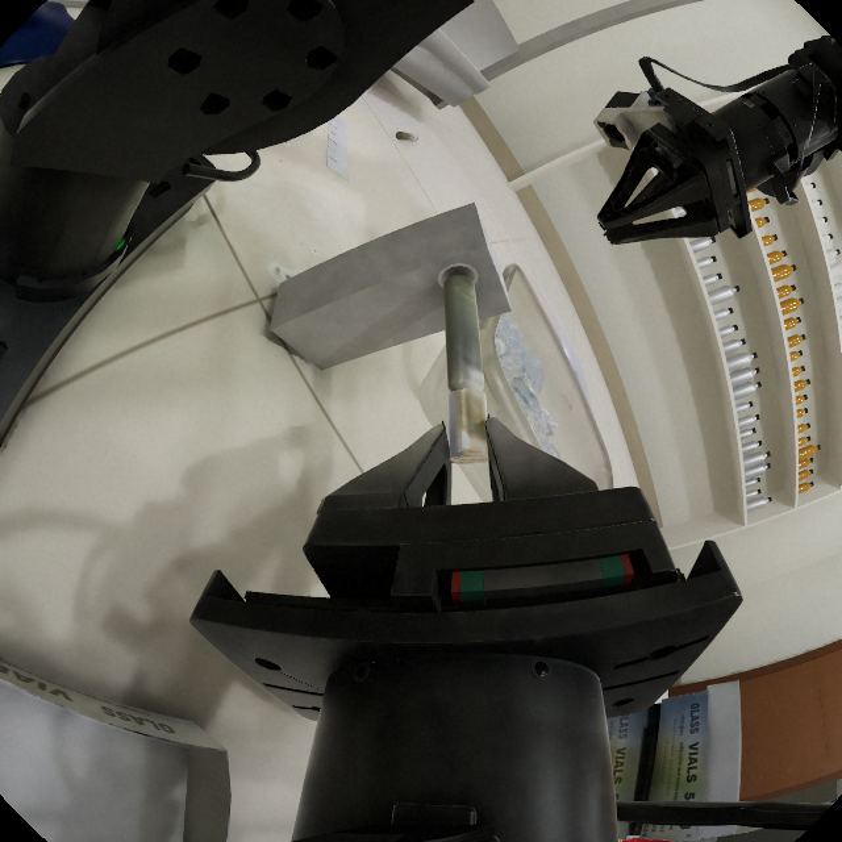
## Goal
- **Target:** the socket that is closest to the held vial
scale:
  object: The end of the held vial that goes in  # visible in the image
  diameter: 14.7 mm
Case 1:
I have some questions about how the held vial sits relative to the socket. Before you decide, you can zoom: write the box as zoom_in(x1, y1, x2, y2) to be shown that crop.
zoom_in(380, 240, 540, 400)
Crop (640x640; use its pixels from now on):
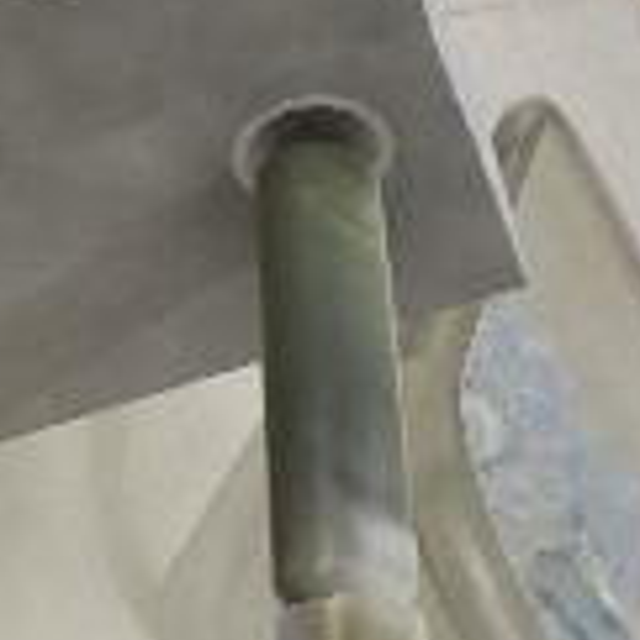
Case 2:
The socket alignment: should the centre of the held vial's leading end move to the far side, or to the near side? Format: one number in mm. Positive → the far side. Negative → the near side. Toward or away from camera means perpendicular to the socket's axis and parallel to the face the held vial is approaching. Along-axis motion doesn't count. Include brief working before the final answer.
Leading end at (314, 176), socket at (313, 154)
Gap along the axis ≈ 1.3 mm
Pushed straight in, it lands at (313, 168)
Its miss has a component of 14.1 px to the far side
Scale that way ≈ 6.1 px/mm
Offset = 14.1 / 6.1 = 2.3 mm
Final answer: -2.3
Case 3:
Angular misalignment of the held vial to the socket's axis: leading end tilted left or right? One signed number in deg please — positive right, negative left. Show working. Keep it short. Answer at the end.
Leading end at (314, 176)
50 mm back along its center line: (343, 568)
If it were straight, that would be at (371, 540)
The difference has a component of 32.1 px left
At about 10.21 px/mm, that's 32.1 / 10.21 = 3.1 mm
Its back end leans asin(3.1 / 50) = 4° that way, so its leading end points right
Final answer: 4
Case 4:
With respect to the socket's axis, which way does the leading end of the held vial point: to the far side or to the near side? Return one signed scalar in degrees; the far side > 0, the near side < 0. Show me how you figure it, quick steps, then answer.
If it were straight, the held vial would be seen about 45° from end-on
It's seen about 51° from end-on
Its back end leans 51 - 45 = 6° to the far side, so its leading end points to the near side
Final answer: -6
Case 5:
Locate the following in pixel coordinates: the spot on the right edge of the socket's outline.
(380, 144)
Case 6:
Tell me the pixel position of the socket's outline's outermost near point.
(304, 106)
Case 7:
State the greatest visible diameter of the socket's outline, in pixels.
135
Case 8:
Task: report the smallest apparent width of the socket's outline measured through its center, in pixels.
93
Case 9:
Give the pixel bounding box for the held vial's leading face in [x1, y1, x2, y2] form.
[251, 136, 377, 214]
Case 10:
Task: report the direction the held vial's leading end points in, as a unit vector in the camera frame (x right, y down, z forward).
[-0.01, -0.95, 0.32]
